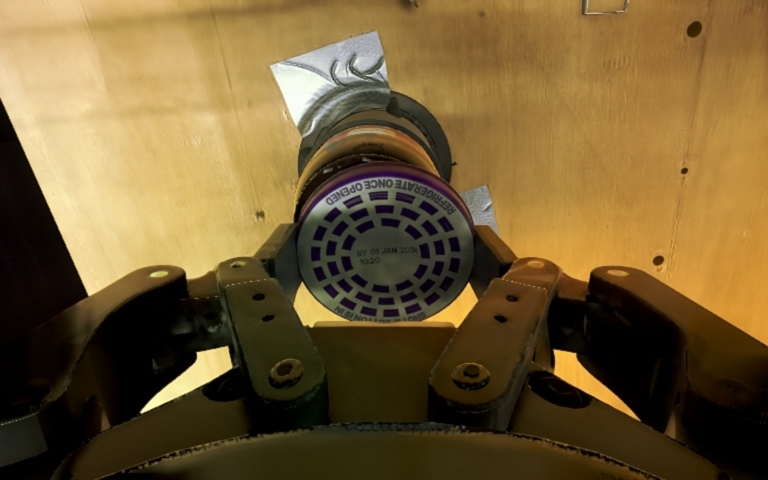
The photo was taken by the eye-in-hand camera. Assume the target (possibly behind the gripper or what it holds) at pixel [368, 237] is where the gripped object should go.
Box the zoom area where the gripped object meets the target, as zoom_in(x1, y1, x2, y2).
zoom_in(180, 50, 530, 400)
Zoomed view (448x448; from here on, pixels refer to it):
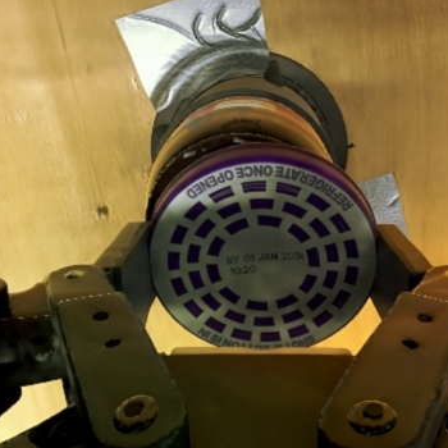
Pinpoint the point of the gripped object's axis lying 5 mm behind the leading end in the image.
(263, 260)
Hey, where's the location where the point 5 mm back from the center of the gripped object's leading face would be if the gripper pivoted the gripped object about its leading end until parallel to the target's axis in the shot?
(263, 257)
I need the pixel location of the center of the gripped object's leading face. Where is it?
(263, 250)
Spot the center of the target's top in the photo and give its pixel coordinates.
(241, 240)
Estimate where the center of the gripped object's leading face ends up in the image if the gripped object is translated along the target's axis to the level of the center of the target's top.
(262, 242)
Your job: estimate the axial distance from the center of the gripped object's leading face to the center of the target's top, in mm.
7.0
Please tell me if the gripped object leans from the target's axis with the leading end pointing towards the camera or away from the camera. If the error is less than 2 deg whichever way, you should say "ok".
towards
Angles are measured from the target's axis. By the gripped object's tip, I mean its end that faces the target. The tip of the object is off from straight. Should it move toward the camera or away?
away
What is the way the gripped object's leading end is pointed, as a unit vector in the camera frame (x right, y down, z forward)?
[0.01, -0.51, 0.86]
